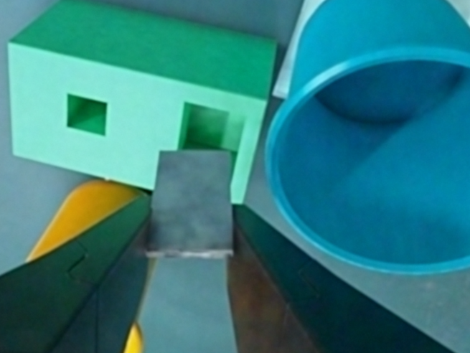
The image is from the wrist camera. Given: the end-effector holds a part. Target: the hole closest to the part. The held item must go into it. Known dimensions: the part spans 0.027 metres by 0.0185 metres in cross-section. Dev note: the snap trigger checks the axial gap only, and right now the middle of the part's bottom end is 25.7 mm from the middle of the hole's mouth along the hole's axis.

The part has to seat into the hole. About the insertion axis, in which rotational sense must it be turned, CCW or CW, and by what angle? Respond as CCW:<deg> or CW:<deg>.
CW:8.2
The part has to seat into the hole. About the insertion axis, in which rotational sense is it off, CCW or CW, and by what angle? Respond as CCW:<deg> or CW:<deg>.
CCW:8.2
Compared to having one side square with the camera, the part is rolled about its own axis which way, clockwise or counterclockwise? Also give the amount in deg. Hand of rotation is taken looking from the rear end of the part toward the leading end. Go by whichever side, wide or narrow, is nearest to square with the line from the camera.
counterclockwise, 3.2 degrees
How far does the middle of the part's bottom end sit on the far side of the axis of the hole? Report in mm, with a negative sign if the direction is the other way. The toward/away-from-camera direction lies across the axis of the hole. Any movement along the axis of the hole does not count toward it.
-5.4
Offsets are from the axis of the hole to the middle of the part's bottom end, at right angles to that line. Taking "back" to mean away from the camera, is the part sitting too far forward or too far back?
too far forward
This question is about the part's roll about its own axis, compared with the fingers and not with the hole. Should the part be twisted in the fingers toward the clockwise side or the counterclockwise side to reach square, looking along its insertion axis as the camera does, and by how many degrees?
the clockwise side, 5.4 degrees
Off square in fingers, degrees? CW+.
-5.4°
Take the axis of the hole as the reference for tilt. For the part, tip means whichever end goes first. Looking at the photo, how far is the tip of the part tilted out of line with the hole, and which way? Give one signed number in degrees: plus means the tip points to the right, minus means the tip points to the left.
-10.7°
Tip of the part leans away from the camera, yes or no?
No
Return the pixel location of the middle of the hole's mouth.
(208, 144)
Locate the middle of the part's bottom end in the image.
(195, 185)
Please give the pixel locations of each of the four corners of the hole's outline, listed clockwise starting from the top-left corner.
(183, 100), (247, 115), (231, 185), (173, 170)
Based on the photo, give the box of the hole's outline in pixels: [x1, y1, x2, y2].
[173, 100, 247, 185]
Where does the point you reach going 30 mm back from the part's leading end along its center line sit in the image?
(190, 287)
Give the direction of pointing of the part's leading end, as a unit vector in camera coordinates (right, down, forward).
[0.04, -0.56, 0.83]
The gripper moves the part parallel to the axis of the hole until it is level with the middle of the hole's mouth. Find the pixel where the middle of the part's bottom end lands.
(212, 131)
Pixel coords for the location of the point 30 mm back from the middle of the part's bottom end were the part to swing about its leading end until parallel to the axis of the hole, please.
(168, 275)
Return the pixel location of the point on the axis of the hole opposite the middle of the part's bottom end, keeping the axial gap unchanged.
(191, 199)
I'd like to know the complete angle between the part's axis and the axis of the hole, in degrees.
11.4 degrees
